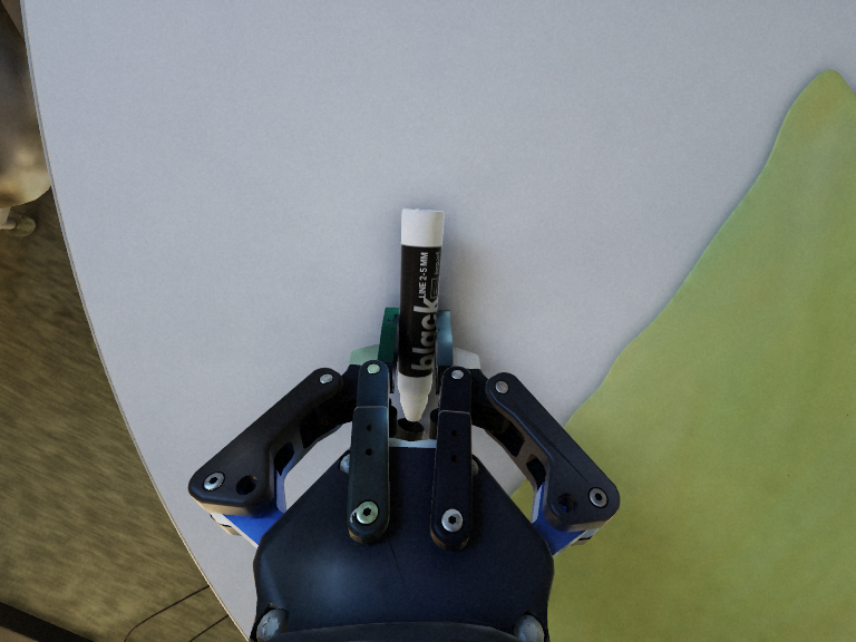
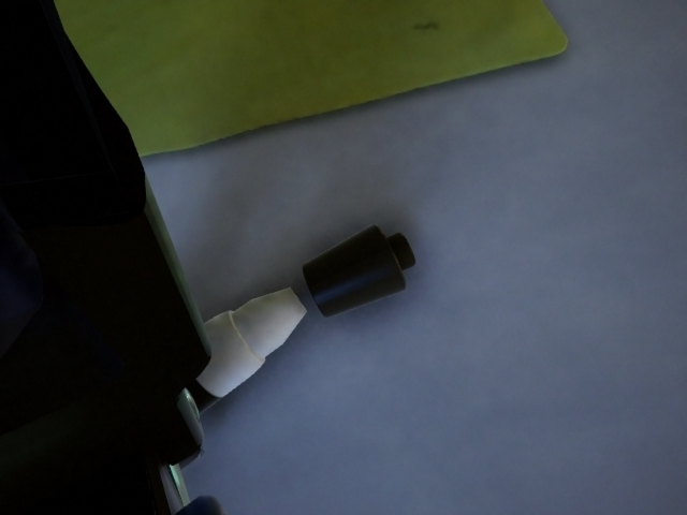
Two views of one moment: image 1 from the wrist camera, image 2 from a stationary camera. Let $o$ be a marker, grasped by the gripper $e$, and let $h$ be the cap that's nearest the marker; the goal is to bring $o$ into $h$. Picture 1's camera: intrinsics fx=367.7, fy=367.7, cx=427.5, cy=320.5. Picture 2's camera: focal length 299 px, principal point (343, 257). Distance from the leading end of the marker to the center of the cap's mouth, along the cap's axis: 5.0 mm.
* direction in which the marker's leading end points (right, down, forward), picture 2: [0.80, -0.56, 0.19]
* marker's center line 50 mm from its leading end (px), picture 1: (417, 330)
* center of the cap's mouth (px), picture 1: (410, 425)
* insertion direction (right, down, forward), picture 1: [-0.30, 0.94, 0.19]

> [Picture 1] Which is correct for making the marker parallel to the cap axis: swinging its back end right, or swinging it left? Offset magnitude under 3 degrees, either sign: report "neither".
right
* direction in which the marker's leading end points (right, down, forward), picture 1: [-0.05, 0.95, 0.31]

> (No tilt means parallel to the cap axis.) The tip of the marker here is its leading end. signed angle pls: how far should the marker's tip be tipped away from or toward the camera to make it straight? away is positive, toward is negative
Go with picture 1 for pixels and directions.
-8.3°

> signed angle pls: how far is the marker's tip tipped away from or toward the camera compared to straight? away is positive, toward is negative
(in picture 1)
+8.3°
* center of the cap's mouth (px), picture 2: (314, 291)
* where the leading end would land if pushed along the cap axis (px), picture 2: (315, 291)
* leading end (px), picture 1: (413, 417)
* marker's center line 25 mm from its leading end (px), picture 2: (217, 356)
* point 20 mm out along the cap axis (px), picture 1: (421, 392)
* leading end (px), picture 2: (298, 299)
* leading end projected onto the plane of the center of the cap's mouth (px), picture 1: (410, 425)
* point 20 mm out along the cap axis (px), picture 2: (248, 321)
